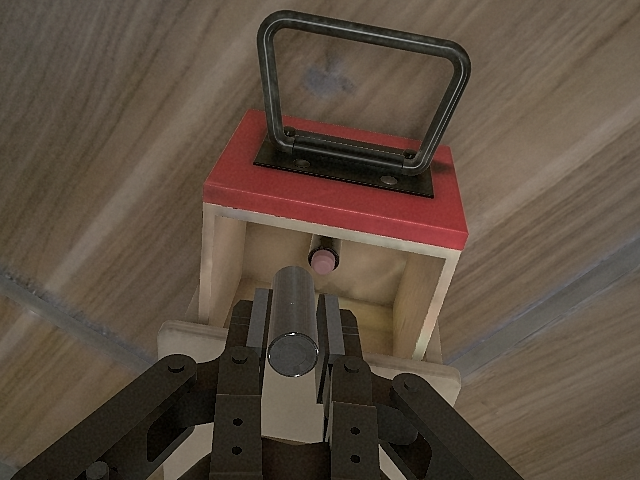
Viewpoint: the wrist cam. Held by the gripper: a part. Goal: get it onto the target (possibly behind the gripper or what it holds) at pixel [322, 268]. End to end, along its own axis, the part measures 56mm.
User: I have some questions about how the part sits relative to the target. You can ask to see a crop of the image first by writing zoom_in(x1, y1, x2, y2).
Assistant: zoom_in(210, 190, 380, 360)
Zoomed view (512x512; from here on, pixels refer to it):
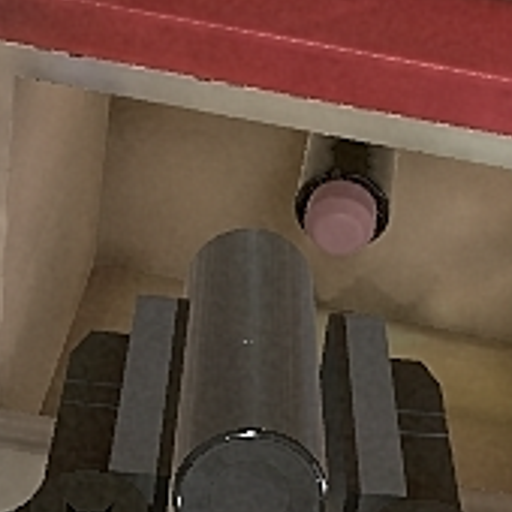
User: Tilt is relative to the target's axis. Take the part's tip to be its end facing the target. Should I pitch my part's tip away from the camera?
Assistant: No.
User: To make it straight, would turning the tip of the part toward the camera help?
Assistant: Yes
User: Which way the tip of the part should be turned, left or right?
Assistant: It should be turned to the right.
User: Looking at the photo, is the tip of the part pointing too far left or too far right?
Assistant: It's pointing too far left.
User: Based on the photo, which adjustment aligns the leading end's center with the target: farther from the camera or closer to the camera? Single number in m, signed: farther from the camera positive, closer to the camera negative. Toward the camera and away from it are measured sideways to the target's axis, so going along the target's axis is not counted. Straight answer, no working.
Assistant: 0.0095
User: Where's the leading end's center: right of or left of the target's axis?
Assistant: Left
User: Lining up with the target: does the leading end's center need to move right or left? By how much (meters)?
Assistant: Right, 0.0119 m
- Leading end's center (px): (249, 286)
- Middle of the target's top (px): (337, 236)
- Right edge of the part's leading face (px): (311, 295)
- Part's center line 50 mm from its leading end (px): (249, 469)
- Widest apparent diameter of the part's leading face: 128 px
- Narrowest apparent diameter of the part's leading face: 114 px
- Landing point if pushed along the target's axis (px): (273, 175)
